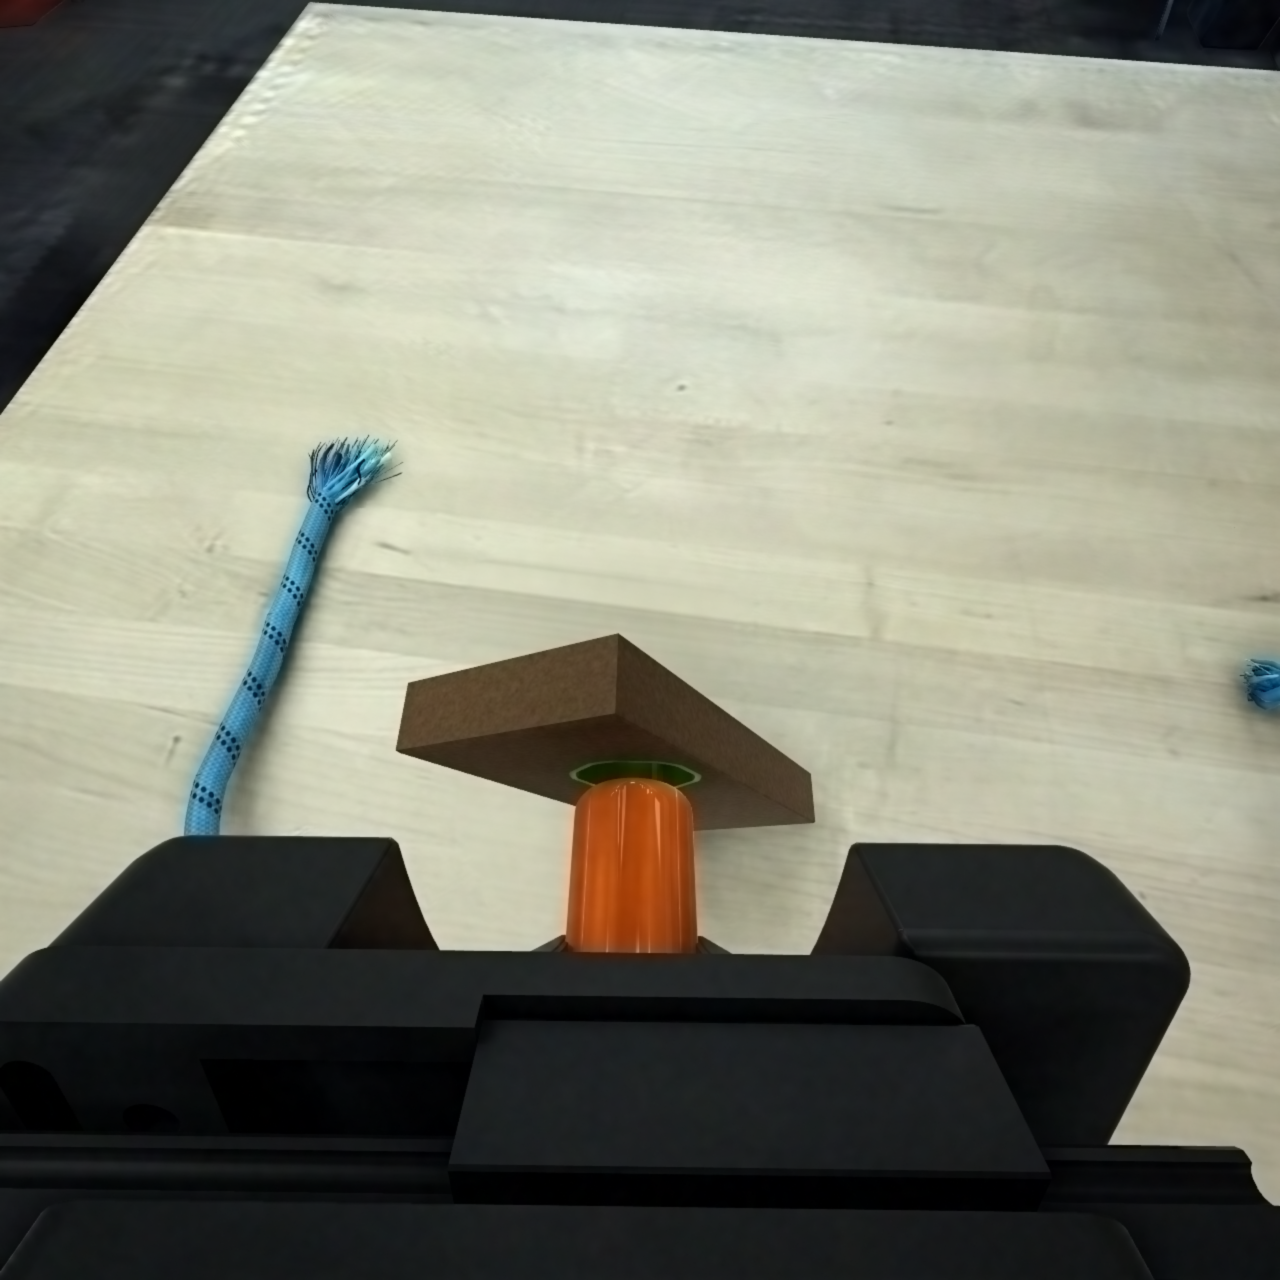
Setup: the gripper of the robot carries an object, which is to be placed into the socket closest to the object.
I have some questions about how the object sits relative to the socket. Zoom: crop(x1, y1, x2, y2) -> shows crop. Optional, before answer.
crop(370, 630, 760, 1020)
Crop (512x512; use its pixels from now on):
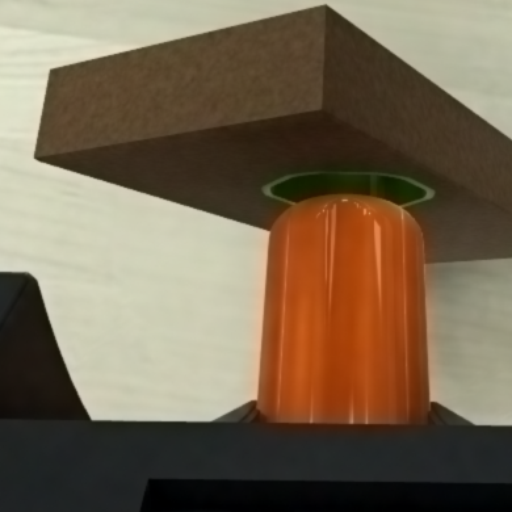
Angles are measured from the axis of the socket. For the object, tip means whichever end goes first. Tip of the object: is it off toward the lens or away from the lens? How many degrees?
Away from the lens, 10°
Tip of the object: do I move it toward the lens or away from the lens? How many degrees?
Toward the lens, 10°
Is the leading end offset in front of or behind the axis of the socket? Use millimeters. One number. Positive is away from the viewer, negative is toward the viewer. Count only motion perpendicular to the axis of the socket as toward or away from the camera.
-20
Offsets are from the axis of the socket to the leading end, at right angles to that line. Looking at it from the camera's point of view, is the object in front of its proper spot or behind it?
front
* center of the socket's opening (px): [348, 192]
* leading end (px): [346, 213]
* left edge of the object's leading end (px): [282, 212]
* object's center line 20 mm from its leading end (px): [344, 320]
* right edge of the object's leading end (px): [411, 215]
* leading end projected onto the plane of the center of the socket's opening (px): [347, 168]
